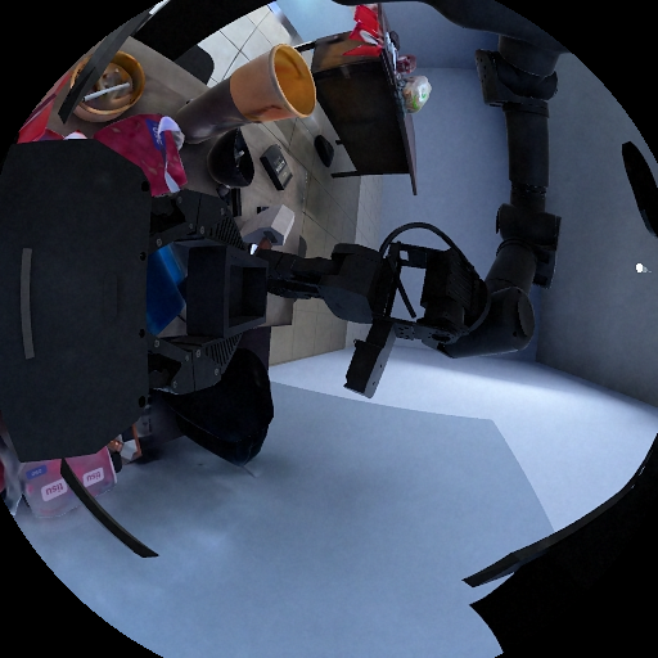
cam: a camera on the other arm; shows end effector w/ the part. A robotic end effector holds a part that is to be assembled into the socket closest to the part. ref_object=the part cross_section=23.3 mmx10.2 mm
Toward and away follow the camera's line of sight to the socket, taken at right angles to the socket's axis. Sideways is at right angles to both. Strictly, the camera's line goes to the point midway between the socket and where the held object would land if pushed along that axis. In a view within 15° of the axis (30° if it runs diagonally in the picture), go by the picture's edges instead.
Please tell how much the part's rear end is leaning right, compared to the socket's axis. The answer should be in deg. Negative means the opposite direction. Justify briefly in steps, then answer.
Leading end at [268, 240]
10 mm back along its center line: [265, 245]
If it were straight, that would be at [266, 245]
The difference has a component of 0.5 px left
At about 0.66 px/mm, that's 0.5 / 0.66 = 0.8 mm
Its rear end leans asin(0.8 / 10) = 5° that way, so its leading end points right
So: -5
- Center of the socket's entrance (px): [270, 237]
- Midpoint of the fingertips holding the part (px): [249, 272]
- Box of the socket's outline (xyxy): [263, 230, 277, 243]
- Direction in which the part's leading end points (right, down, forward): [0.35, -0.89, 0.28]
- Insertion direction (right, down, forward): [0.24, -0.91, 0.34]
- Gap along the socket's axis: 7.7 mm
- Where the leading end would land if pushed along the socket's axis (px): [270, 237]
